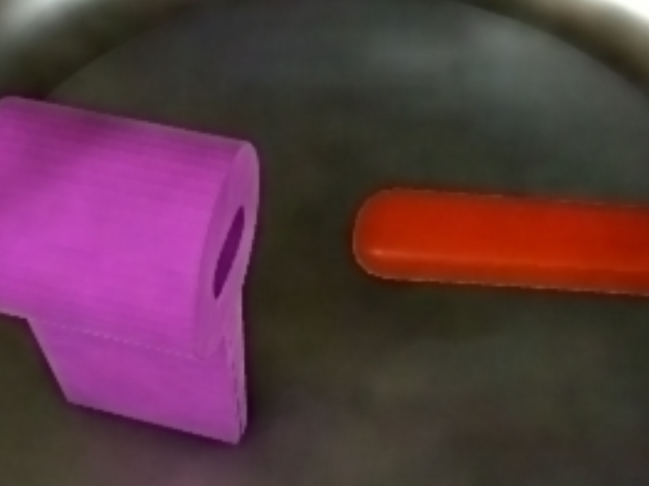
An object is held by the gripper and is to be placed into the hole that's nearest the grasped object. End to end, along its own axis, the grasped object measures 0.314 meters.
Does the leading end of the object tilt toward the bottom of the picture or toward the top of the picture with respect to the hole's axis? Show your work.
Leading end at (357,230)
30 mm back along its center line: (537,242)
If it were straight, that would be at (533,266)
The difference has a component of 23.7 px toward the top of the picture
At about 6.06 px/mm, that's 23.7 / 6.06 = 3.9 mm
Its back end leans asin(3.9 / 30) = 7° that way, so its leading end points toward the bottom of the picture
Answer: down
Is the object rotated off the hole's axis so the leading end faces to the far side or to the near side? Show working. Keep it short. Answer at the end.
If it were straight, the object would be seen about 85° from end-on
It's seen about 79° from end-on
Its back end leans 85 - 79 = 6° to the near side, so its leading end points to the far side
Answer: far side
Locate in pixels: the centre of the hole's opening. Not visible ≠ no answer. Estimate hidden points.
(229,251)
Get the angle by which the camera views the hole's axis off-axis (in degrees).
78°
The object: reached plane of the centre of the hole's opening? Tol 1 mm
no
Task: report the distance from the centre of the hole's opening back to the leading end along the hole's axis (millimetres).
21.2 mm
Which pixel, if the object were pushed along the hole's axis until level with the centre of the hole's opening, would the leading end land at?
(239,206)
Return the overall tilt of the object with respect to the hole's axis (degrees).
10°
